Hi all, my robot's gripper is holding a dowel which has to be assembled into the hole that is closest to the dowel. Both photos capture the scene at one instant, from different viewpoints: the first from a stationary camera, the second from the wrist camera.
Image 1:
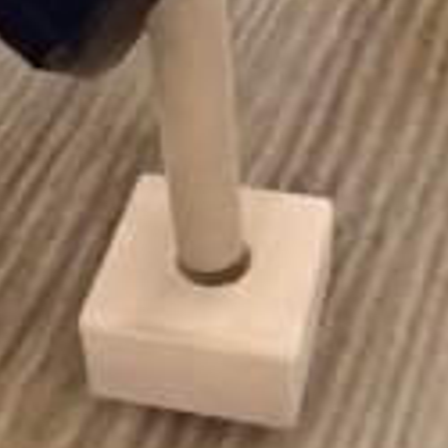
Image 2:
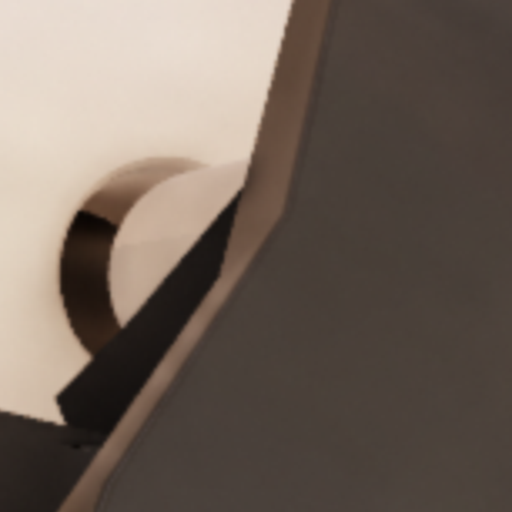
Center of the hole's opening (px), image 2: (175, 277)
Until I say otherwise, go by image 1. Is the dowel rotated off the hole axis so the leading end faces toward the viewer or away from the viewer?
Toward
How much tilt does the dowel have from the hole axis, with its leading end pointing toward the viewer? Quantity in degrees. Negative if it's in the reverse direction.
3
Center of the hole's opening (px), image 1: (214, 257)
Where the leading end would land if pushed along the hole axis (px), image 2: (193, 283)
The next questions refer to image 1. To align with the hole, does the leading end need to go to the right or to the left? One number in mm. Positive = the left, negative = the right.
-0.5
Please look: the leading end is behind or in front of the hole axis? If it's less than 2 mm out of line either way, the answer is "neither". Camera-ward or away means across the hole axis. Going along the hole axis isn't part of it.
neither
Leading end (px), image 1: (210, 249)
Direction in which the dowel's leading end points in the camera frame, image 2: [-0.33, -0.02, 0.94]
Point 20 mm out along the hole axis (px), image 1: (210, 135)
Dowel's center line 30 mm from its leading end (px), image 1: (192, 42)
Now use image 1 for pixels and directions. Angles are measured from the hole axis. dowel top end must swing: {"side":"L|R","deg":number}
{"side":"R","deg":2}
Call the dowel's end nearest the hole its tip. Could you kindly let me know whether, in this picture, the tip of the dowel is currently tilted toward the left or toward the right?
The tip is tilted toward the right.
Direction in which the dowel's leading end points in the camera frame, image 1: [0.04, 0.65, 0.76]
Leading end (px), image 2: (210, 278)
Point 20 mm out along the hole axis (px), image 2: (366, 218)
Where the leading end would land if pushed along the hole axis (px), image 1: (210, 260)
